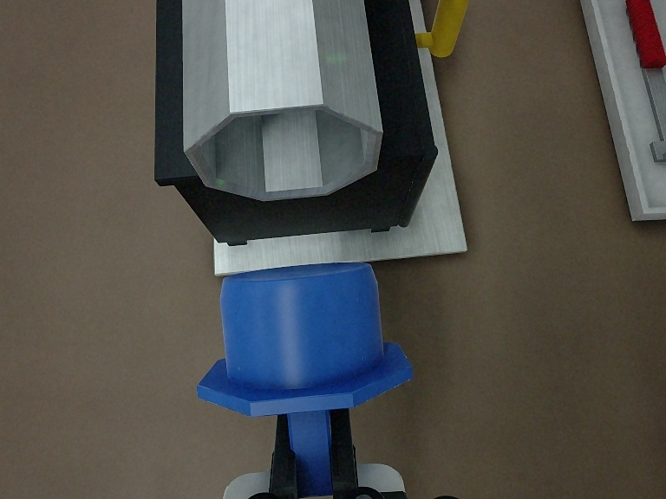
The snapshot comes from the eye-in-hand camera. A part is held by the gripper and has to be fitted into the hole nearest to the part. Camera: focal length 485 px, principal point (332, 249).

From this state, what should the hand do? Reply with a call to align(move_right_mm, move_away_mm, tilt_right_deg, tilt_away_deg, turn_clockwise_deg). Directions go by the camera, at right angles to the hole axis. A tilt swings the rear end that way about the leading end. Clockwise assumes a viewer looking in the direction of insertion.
align(-0.4, -8.8, -1, -20, 0)
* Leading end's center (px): (297, 270)
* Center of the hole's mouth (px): (287, 162)

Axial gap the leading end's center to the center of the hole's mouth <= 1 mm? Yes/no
No
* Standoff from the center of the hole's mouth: 33.1 mm
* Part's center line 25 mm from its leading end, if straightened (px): (304, 352)
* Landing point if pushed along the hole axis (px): (290, 174)
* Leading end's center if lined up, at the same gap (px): (295, 263)
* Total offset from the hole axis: 8.8 mm
